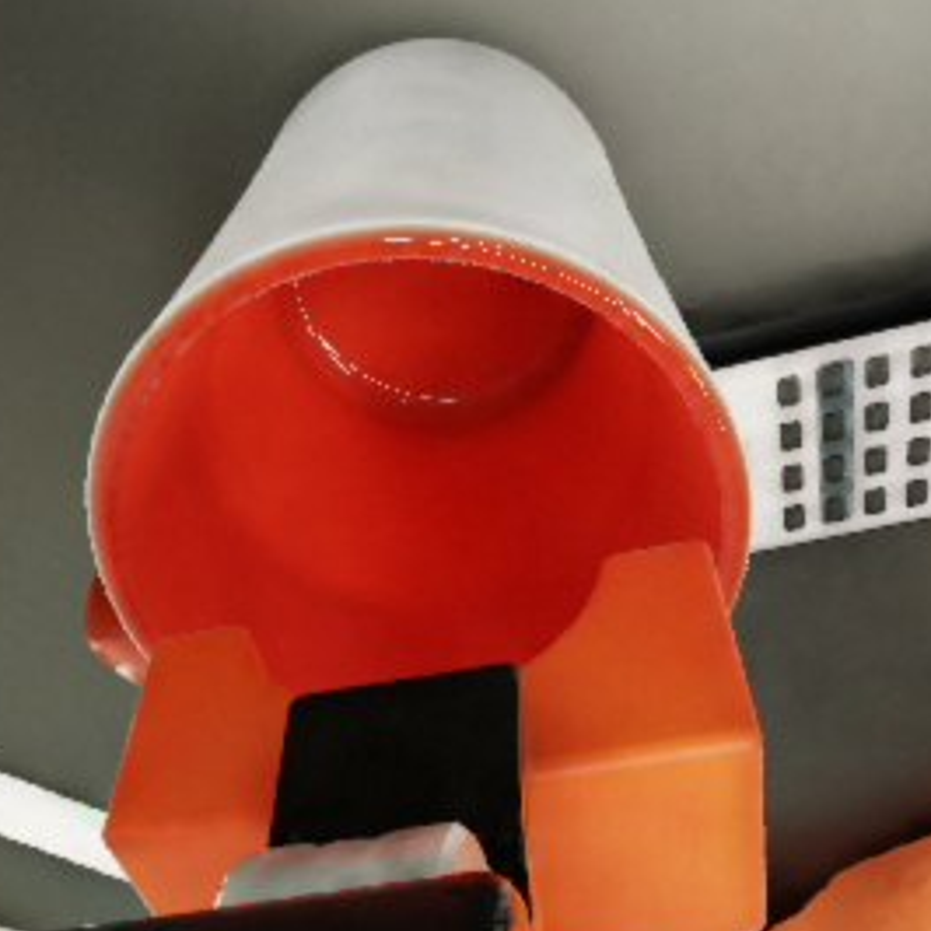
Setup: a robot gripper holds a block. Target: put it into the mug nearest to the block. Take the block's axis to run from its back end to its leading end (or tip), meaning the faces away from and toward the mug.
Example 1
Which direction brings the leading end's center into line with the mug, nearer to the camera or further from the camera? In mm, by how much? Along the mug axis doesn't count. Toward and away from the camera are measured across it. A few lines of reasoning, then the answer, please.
Leading end at (448, 687), mug at (419, 570)
Gap along the axis ≈ 30.7 mm
Pushed straight in, it lands at (452, 534)
Its miss has a component of 37.6 px nearer to the camera
Scale that way ≈ 6.11 px/mm
Offset = 37.6 / 6.11 = 6.2 mm
Answer: Further, 6.2 mm
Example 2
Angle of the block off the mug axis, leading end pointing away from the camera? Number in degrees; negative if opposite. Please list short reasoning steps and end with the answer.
Leading end at (448, 687)
10 mm back along its center line: (448, 747)
If it were straight, that would be at (446, 748)
The difference has a component of 0.5 px nearer to the camera
At about 6.42 px/mm, that's 0.5 / 6.42 = 0.1 mm
Its back end leans asin(0.1 / 10) = 1° that way, so its leading end points further from the camera
Answer: 1
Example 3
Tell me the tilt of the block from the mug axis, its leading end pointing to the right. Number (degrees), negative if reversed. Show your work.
Leading end at (448, 687)
10 mm back along its center line: (448, 747)
If it were straight, that would be at (446, 748)
The difference has a component of 1.6 px to the right
At about 9.08 px/mm, that's 1.6 / 9.08 = 0.2 mm
Its back end leans asin(0.2 / 10) = 1° that way, so its leading end points to the left
Answer: -1
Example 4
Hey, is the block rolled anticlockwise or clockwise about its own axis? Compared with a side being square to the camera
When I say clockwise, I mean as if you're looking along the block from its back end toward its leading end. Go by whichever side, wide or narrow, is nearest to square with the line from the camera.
Anticlockwise
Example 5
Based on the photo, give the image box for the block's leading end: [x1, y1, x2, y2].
[151, 532, 720, 809]
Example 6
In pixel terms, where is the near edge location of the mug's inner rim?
(429, 257)
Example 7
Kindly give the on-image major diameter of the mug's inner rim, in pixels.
617 px
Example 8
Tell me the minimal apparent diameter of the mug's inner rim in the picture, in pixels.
514 px
